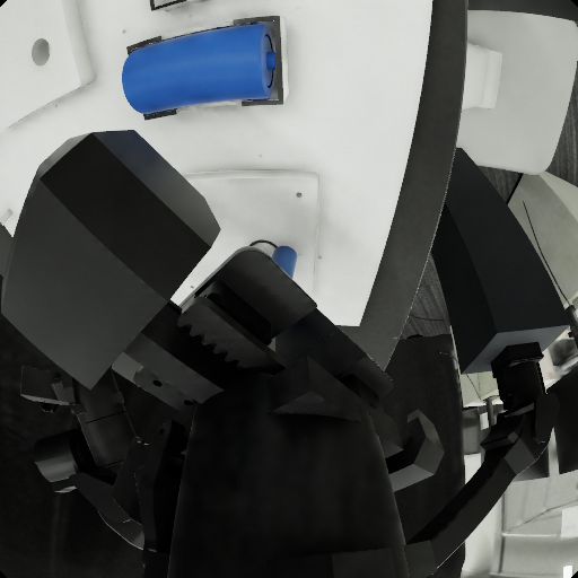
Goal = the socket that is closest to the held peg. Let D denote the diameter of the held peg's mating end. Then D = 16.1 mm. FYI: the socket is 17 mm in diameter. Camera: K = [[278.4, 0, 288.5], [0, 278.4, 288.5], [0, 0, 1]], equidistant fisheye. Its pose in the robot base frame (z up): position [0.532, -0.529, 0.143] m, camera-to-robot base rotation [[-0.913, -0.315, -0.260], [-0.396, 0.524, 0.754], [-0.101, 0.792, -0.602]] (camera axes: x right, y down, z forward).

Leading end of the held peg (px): (285, 255)
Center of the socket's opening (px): (264, 252)
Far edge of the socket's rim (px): (262, 260)
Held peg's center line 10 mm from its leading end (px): (282, 264)
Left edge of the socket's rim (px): (251, 249)
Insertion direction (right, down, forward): [0.10, -0.79, 0.60]
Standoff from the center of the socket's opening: 4 mm
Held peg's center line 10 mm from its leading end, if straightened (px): (283, 267)
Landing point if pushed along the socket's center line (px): (285, 251)
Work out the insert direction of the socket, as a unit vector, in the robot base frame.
[0.00, 0.00, -1.00]
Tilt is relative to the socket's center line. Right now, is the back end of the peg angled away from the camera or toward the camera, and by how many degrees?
Toward the camera, 9.3 degrees
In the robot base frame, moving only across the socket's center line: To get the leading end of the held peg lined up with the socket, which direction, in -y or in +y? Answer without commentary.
+y
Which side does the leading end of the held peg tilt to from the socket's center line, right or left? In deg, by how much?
Right, 4.5 degrees
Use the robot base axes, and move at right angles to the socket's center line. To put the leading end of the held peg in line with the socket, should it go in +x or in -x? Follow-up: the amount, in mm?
+x, 13 mm
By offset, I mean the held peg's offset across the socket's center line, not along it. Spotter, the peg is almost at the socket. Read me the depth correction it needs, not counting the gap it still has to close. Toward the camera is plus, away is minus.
-4 mm
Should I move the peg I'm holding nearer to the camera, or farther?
I should move it farther.
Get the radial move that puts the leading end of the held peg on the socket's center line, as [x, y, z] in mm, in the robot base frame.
[12.6, 7.3, 0.0]
